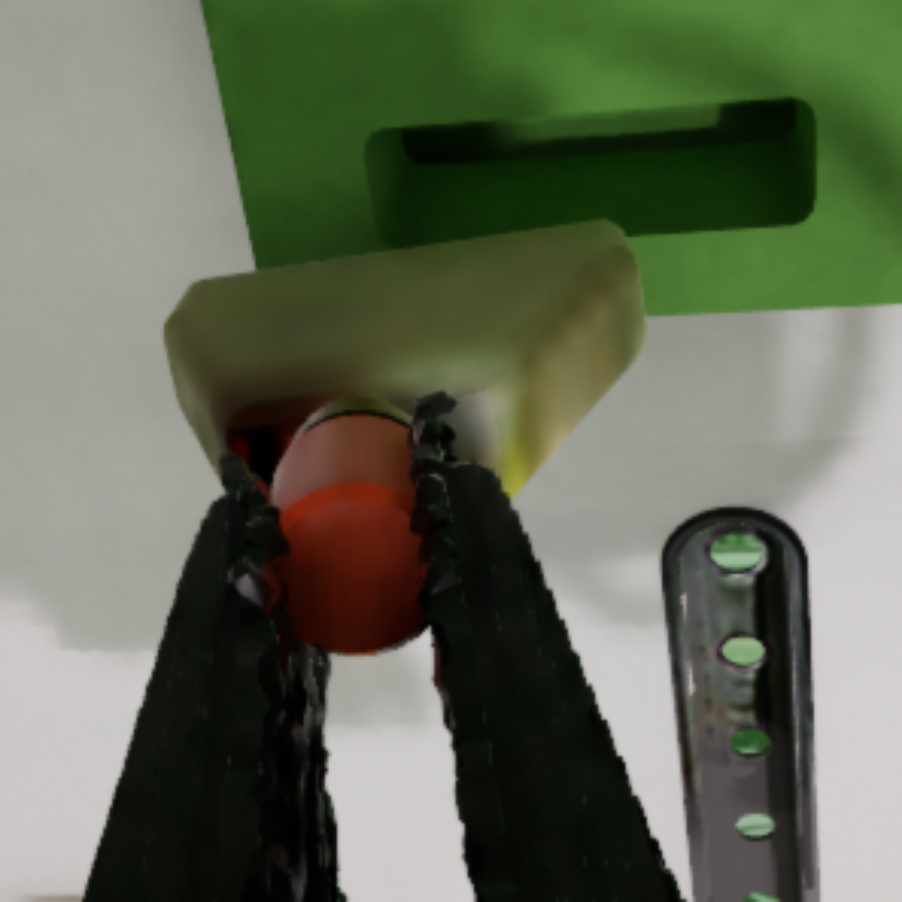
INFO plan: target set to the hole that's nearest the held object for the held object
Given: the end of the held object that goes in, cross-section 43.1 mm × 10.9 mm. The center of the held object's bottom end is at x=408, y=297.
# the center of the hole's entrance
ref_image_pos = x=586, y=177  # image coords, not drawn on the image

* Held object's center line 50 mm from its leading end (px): x=345, y=511
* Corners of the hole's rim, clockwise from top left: x=359, y=130, x=816, y=95, x=815, y=225, x=378, y=251
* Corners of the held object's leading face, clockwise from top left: x=187, y=277, x=619, y=213, x=633, y=317, x=210, y=376
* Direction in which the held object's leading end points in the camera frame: [0.10, -0.32, 0.94]
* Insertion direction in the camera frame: [0.15, -0.52, 0.84]
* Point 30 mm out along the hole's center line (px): x=575, y=318
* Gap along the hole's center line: 20.0 mm
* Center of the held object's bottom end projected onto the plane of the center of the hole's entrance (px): x=432, y=207
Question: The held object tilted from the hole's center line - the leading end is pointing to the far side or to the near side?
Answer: Far side
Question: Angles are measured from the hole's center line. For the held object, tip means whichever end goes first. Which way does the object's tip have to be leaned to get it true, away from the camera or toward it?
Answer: Toward
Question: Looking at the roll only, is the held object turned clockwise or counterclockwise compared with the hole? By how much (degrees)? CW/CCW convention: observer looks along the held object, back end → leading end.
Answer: Counterclockwise, 4°
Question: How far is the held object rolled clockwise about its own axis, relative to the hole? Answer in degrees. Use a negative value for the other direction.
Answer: -4
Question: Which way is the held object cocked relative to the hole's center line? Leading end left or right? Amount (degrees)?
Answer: Left, 1°
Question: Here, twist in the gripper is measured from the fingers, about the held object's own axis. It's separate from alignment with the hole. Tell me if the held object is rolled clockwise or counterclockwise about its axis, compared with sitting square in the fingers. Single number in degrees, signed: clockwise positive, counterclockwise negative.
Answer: -2
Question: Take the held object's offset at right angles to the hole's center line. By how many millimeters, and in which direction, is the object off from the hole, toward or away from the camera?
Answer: 6.6 mm away from the camera
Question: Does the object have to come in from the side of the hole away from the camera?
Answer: Yes
